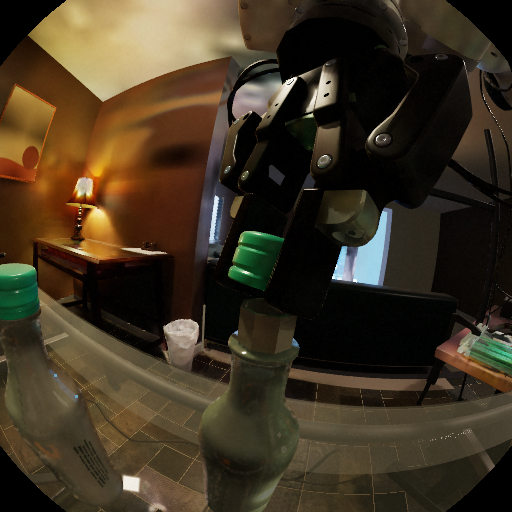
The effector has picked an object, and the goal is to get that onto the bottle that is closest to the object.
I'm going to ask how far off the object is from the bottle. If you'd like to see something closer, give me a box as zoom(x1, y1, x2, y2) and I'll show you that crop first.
zoom(190, 220, 320, 350)
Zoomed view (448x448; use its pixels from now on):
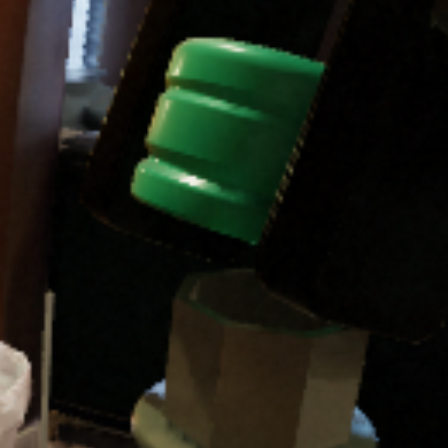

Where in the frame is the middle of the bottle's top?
[274, 298]

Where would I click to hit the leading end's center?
[250, 229]

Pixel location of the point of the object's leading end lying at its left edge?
[131, 192]

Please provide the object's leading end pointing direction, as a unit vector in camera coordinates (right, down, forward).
[-0.29, 0.96, -0.04]

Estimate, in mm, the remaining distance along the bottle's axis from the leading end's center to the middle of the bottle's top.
7 mm

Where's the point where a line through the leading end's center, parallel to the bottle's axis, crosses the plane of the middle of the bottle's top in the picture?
[242, 289]

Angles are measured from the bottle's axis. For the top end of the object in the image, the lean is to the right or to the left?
right

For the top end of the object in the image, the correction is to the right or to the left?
left

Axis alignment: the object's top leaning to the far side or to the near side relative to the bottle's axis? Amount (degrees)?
9 degrees to the far side

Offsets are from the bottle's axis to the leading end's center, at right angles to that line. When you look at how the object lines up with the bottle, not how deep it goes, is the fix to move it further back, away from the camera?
No
